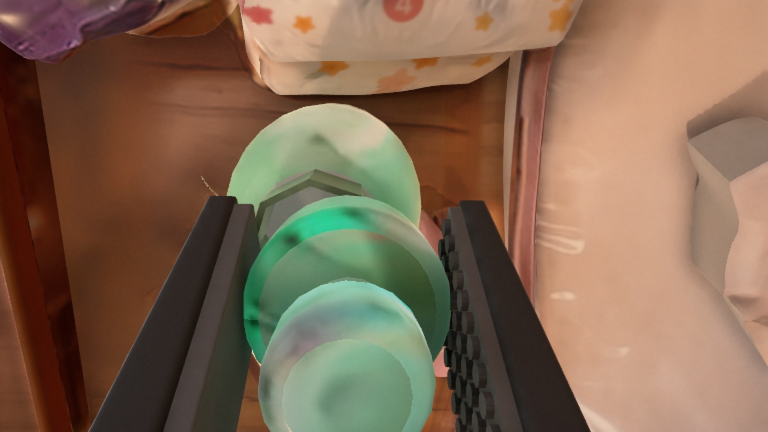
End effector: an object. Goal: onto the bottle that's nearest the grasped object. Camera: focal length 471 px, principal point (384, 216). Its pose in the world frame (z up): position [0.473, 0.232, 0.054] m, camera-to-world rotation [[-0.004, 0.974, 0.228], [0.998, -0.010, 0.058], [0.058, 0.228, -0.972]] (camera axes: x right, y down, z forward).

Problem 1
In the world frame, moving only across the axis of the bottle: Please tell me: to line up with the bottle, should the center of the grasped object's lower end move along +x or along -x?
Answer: -x
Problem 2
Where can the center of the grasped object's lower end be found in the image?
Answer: (348, 281)
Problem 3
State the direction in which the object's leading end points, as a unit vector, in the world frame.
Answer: [0.07, -0.01, -1.00]
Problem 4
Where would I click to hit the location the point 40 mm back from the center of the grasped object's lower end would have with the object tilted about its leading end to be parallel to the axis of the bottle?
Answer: (343, 413)
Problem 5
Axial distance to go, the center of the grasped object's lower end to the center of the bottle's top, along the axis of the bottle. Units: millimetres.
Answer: 6.1 mm
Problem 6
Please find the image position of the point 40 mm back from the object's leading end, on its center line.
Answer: (348, 390)
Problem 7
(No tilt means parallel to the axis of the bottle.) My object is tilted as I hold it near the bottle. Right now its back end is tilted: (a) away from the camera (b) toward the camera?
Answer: b
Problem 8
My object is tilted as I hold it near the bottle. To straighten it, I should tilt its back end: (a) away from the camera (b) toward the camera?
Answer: a
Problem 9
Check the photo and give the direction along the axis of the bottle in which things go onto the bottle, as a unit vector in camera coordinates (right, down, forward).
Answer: [-0.06, -0.23, 0.97]
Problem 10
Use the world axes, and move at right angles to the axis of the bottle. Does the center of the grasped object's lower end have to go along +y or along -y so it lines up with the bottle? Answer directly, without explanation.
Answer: -y
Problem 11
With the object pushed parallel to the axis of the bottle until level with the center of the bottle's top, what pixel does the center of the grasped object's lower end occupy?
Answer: (349, 270)
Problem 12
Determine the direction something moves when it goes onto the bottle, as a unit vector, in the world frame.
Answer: [0.00, 0.00, -1.00]
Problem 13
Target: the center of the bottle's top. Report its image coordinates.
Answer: (315, 247)
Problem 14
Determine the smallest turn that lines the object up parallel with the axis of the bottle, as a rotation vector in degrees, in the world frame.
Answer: [1, 4, 0]
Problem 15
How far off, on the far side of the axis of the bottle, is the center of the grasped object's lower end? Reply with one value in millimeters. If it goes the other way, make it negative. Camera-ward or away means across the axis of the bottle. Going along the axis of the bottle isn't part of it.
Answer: 3.9
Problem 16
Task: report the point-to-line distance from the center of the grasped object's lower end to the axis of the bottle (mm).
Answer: 8.5 mm
